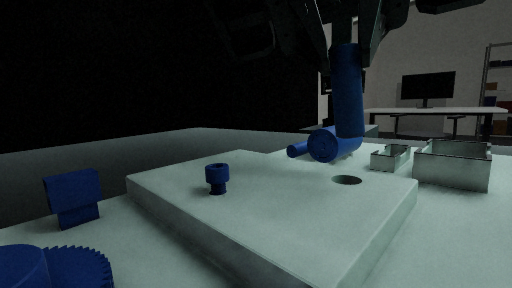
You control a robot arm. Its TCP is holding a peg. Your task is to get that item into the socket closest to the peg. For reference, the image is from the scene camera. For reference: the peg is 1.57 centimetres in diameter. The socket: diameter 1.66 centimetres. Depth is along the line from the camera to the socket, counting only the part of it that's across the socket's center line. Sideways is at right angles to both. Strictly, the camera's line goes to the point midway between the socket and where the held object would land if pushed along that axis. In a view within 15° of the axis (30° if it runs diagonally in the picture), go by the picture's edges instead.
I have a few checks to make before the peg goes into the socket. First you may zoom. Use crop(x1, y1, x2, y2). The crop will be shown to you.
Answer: crop(220, 40, 450, 270)
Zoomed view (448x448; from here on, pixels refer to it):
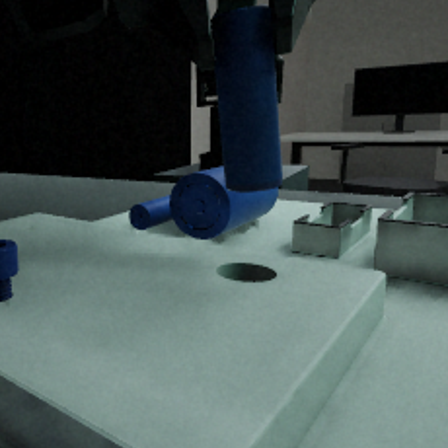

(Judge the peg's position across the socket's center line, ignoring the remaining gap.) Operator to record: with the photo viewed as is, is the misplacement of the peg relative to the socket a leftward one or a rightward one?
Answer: Rightward

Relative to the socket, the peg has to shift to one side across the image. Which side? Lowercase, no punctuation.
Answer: left

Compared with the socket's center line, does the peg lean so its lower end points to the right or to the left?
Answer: Right

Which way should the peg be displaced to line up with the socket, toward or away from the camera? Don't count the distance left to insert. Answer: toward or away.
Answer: toward

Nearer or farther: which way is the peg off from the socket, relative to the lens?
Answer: Farther
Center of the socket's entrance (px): (245, 271)
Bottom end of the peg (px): (253, 186)
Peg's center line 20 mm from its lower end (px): (248, 118)
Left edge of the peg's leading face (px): (225, 188)
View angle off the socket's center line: 71.3°
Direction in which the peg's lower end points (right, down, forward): [0.16, 0.97, 0.20]
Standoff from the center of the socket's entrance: 25 mm
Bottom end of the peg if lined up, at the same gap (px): (247, 189)
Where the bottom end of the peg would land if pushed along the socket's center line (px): (251, 266)
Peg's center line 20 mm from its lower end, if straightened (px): (256, 117)
